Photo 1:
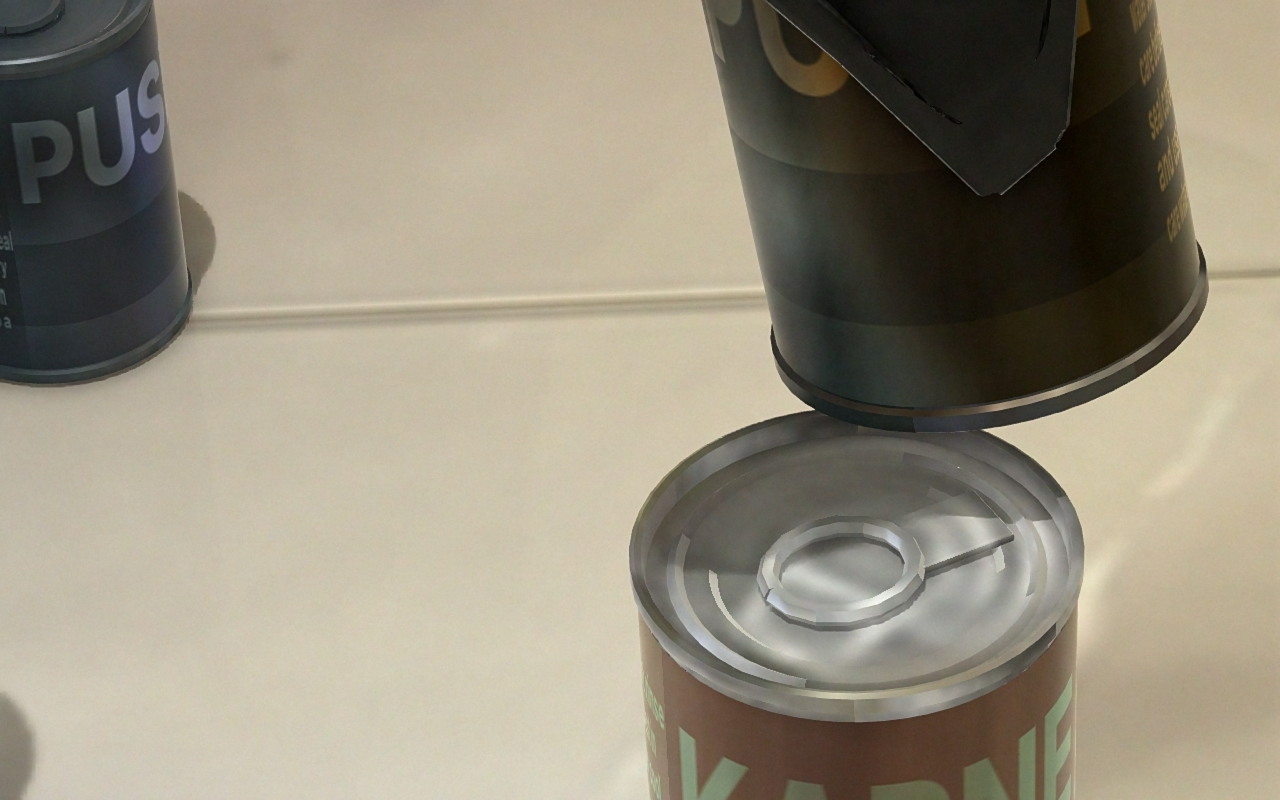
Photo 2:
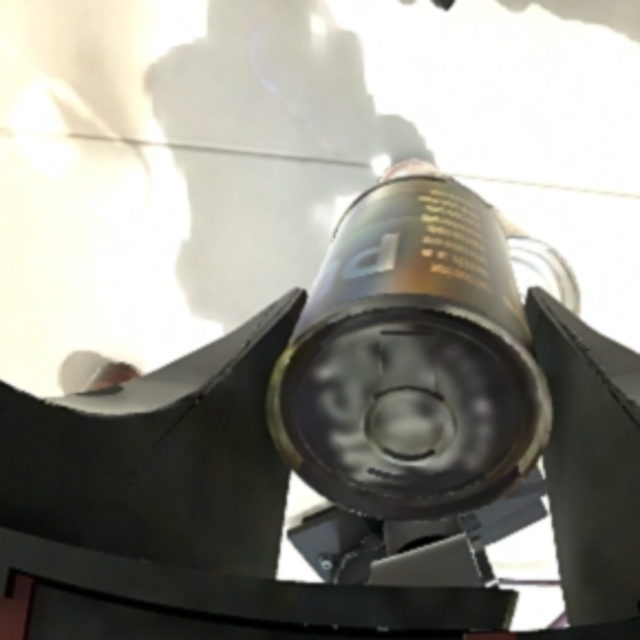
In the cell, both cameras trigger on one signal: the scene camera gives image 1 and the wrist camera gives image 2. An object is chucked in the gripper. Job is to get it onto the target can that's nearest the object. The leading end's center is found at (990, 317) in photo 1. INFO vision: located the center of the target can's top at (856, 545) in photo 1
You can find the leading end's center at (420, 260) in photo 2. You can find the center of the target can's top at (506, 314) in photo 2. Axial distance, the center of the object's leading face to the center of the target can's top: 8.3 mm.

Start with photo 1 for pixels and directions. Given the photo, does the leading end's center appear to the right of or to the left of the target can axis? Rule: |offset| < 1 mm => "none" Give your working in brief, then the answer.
Leading end at (990, 317), target can at (856, 545)
Gap along the axis ≈ 8.3 mm
Pushed straight on, it lands at (990, 371)
Its miss has a component of 135.5 px to the right
Scale that way ≈ 8.33 px/mm
Offset = 135.5 / 8.33 = 16.3 mm
So: right
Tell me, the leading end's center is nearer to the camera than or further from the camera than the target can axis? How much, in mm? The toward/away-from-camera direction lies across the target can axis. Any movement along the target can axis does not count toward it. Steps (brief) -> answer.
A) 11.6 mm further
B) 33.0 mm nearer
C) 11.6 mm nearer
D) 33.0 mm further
Photo 1: leading end at (990, 317), target can at (856, 545)
Photo 2: leading end at (420, 260), target can at (506, 314)
Let g be the gap along the axis, d the offset away from photo 1's camera, and s the offset to the right in photo 1
s ≈ 16.3 mm
In photo 1 it looks 27.4 mm out along the axis: 0.77 g + 0.64 d - 0.01 s = 27.4
In photo 2 it looks -28.3 mm out along the axis: 0.43 g - 0.67 d - 0.6 s = -28.3
Solving: g = 8.4 mm, d = 33.0 mm
So: D
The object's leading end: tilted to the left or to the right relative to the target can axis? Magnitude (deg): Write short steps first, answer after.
Leading end at (990, 317)
10 mm back along its center line: (976, 246)
If it were straight, that would be at (990, 251)
The difference has a component of 14.2 px to the left
At about 8.31 px/mm, that's 14.2 / 8.31 = 1.7 mm
Its rear end leans asin(1.7 / 10) = 10° that way, so its leading end points to the right
So: right, 10°
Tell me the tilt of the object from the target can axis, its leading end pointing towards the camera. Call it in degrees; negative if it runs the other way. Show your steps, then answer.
Leading end at (990, 317)
10 mm back along its center line: (976, 246)
If it were straight, that would be at (990, 251)
The difference has a component of 6.6 px further from the camera
At about 4.94 px/mm, that's 6.6 / 4.94 = 1.3 mm
Its rear end leans asin(1.3 / 10) = 7° that way, so its leading end points nearer to the camera
So: 7
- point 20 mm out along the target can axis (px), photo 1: (853, 412)
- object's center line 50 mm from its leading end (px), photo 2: (414, 348)
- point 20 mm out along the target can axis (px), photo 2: (523, 336)
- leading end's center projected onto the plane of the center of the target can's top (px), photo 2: (416, 253)
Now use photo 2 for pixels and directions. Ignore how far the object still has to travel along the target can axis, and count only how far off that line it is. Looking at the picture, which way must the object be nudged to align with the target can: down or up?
Down
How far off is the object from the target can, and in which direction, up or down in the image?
22.1 mm up
